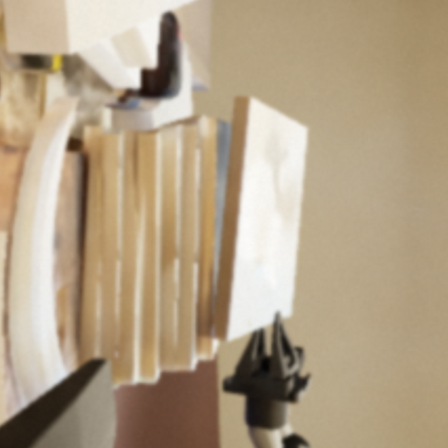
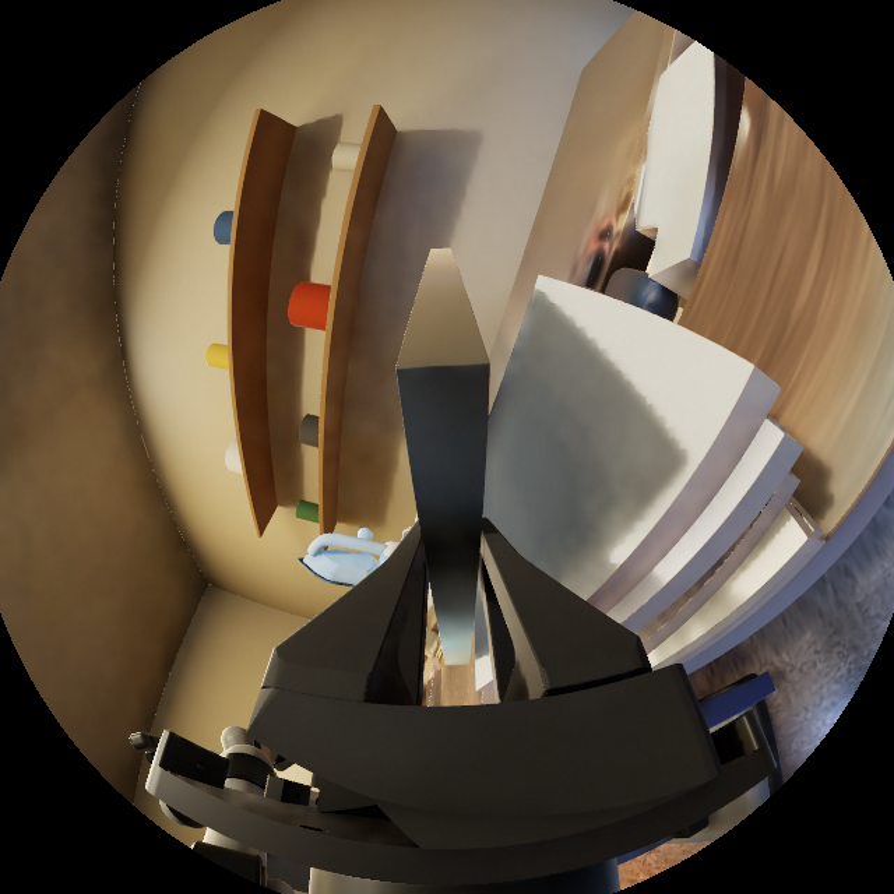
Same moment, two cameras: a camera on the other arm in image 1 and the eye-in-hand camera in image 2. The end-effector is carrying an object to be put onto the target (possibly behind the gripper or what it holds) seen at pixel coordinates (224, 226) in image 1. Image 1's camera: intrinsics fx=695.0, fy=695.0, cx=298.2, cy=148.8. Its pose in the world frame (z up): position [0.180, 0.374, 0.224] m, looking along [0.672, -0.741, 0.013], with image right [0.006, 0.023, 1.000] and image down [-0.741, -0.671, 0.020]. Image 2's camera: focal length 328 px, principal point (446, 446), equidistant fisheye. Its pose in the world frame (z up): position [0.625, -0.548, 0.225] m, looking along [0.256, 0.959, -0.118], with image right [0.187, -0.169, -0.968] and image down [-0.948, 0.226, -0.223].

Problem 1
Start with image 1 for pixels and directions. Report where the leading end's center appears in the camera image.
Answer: (259, 217)

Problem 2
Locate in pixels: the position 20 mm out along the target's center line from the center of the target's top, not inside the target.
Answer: (240, 226)

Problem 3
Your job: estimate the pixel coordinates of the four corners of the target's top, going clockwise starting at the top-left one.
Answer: (216, 117), (234, 124), (230, 308), (211, 360)

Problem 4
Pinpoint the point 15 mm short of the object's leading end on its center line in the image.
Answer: (270, 218)

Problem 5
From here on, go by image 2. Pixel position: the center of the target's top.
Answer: (521, 451)

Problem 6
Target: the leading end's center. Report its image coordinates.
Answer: (461, 437)

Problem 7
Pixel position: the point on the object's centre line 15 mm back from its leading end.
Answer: (440, 438)

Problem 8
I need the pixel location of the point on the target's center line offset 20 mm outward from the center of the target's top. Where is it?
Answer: (495, 445)

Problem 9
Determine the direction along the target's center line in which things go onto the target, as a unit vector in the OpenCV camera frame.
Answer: [0.97, 0.22, 0.12]

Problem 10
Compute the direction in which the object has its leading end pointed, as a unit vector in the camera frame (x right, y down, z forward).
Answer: [1.00, -0.04, -0.01]

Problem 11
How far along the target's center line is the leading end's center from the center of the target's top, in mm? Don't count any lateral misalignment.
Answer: 42.9 mm

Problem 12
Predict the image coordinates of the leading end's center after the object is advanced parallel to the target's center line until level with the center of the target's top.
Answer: (515, 450)

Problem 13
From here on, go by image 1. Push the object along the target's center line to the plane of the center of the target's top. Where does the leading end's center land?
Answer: (224, 217)

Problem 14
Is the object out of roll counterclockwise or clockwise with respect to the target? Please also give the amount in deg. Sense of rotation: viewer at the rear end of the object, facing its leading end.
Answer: Clockwise, 6.1°

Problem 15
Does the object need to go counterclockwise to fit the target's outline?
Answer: Yes

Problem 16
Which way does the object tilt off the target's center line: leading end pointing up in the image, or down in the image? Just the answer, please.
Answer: Up

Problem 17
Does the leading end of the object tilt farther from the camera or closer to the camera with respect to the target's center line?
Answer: Farther

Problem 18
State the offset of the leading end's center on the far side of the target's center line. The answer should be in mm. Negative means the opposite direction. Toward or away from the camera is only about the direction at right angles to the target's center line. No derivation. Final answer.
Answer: -8.2

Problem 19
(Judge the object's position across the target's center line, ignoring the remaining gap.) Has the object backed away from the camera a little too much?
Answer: No

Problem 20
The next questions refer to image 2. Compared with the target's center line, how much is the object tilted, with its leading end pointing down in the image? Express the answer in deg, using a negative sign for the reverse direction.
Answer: -15.6
